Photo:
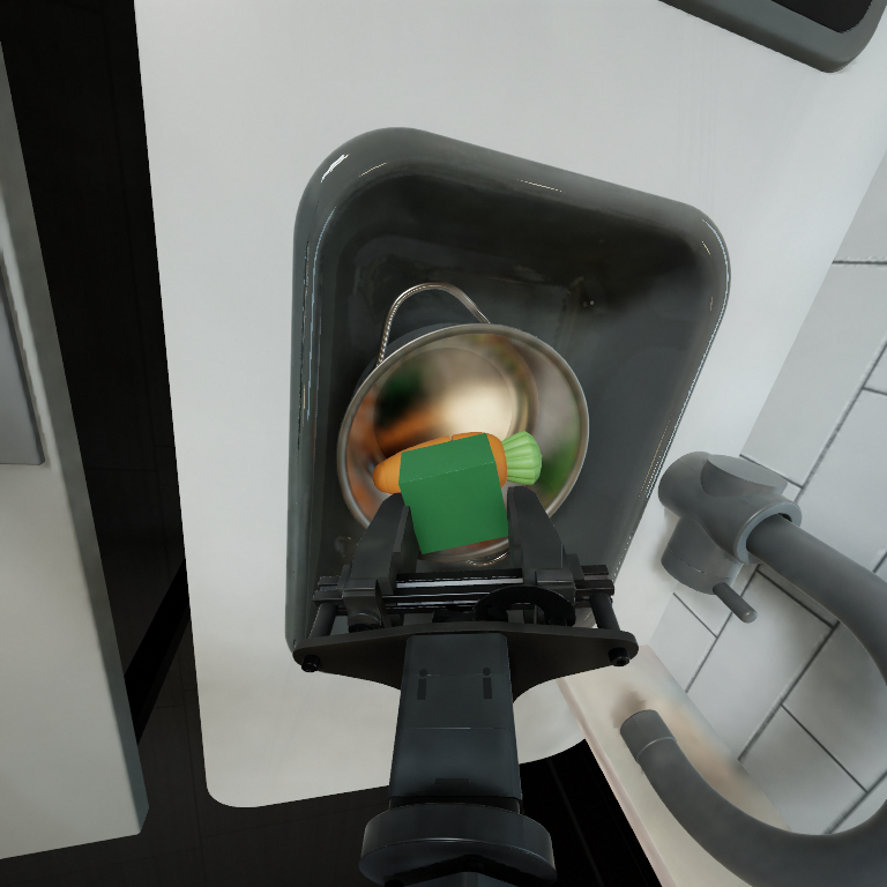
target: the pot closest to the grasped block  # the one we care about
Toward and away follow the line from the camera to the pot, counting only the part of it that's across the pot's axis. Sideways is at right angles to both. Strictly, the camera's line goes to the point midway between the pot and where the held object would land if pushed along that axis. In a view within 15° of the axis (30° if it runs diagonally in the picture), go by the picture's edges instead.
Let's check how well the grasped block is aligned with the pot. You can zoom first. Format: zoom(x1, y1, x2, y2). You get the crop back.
zoom(160, 190, 600, 630)
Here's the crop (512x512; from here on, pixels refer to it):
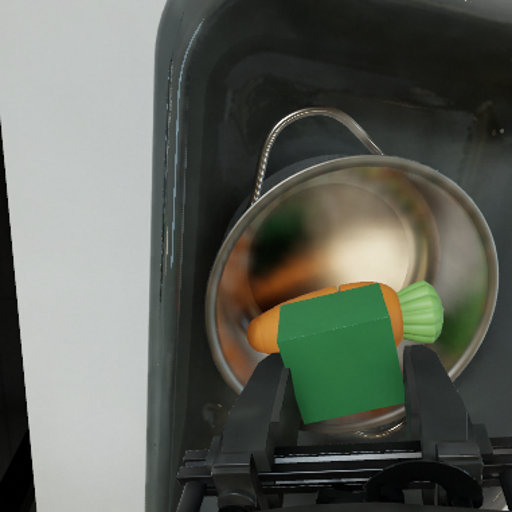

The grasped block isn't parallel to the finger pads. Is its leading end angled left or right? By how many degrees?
5° left

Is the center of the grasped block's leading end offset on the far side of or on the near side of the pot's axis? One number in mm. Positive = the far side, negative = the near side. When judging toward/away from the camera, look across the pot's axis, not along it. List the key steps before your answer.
Leading end at x=339, y=334, pot at x=361, y=312
Gap along the axis ≈ 4.3 mm
Pushed straight in, it lands at x=337, y=328
Its miss has a component of 2.0 px to the far side
Scale that way ≈ 2.13 px/mm
Offset = 2.0 / 2.13 = 0.9 mm
Final answer: 0.9

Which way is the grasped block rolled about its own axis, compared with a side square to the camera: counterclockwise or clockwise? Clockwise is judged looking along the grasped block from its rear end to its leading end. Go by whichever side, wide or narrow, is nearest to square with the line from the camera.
counterclockwise

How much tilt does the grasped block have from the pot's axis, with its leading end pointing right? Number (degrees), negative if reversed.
11

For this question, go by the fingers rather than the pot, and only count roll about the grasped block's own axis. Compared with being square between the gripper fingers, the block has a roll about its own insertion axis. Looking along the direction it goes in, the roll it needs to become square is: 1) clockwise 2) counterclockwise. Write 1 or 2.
1

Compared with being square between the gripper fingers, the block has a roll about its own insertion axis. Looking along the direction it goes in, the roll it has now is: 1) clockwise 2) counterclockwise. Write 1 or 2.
2
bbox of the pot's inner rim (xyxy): [213, 164, 493, 428]
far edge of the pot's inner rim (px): x=415, y=406
